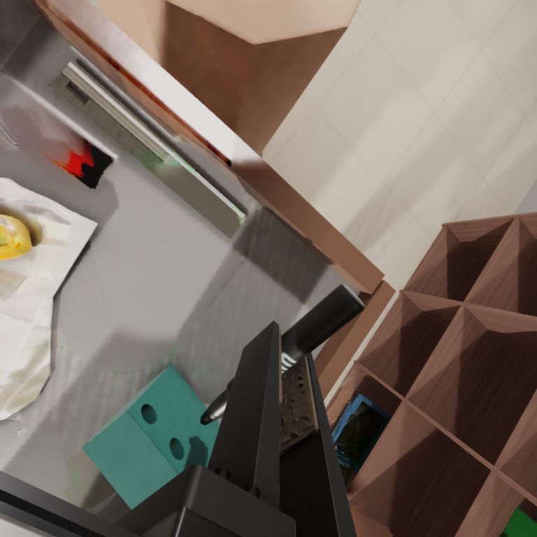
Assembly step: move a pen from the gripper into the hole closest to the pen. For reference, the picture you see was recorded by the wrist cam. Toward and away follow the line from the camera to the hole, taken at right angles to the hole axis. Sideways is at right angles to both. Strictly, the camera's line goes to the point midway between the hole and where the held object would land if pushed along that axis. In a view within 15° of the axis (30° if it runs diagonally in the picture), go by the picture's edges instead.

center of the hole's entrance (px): (177, 448)
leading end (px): (201, 422)
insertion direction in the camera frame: [-0.77, 0.62, -0.15]
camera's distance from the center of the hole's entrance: 17.5 cm
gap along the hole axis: 1.51 cm
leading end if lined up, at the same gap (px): (198, 429)
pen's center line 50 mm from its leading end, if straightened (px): (262, 368)
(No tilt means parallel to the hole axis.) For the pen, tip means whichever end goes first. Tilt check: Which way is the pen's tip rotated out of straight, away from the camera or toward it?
The tip is rotated 25° away from the camera.
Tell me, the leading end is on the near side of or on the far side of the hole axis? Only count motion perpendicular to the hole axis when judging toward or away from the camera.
far side
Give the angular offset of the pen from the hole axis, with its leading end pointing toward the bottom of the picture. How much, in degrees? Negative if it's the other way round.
-1
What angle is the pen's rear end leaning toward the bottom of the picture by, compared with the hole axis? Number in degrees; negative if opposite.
1
